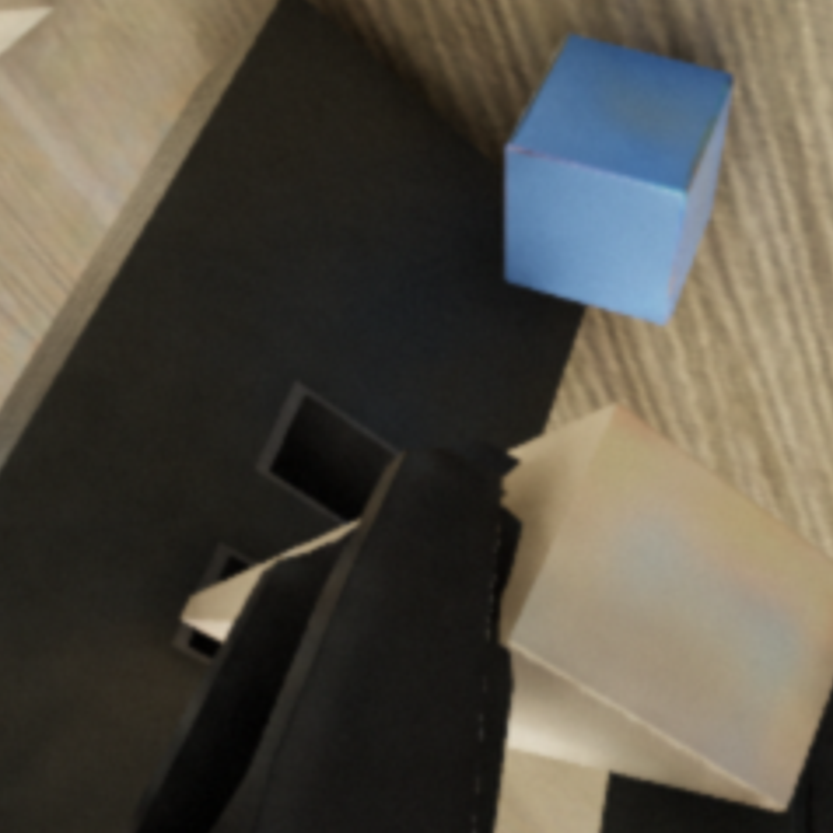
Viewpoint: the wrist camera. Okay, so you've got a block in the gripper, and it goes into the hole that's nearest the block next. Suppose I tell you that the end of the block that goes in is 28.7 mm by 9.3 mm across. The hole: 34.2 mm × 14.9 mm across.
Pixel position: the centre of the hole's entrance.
[306, 654]

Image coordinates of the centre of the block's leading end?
[274, 655]

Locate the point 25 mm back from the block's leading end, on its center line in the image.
[347, 649]

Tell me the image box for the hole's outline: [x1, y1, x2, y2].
[187, 554, 412, 749]

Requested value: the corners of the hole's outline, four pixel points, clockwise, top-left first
[230, 554], [412, 661], [380, 749], [187, 646]

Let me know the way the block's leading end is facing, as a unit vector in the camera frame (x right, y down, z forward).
[-0.52, 0.13, 0.85]

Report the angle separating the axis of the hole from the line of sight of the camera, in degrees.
30

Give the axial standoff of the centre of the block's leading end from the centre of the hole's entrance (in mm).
4.9

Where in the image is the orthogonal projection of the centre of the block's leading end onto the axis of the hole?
[323, 650]

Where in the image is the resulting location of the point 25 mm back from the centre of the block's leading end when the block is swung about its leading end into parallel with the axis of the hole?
[369, 633]

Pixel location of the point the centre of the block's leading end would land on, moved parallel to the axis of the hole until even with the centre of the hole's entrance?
[258, 658]

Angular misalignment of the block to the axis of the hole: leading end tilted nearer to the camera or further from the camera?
further

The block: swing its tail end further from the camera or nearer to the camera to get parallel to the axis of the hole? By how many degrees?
8° further

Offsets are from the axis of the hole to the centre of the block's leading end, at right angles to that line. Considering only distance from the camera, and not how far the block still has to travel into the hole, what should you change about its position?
Move it farther from the camera
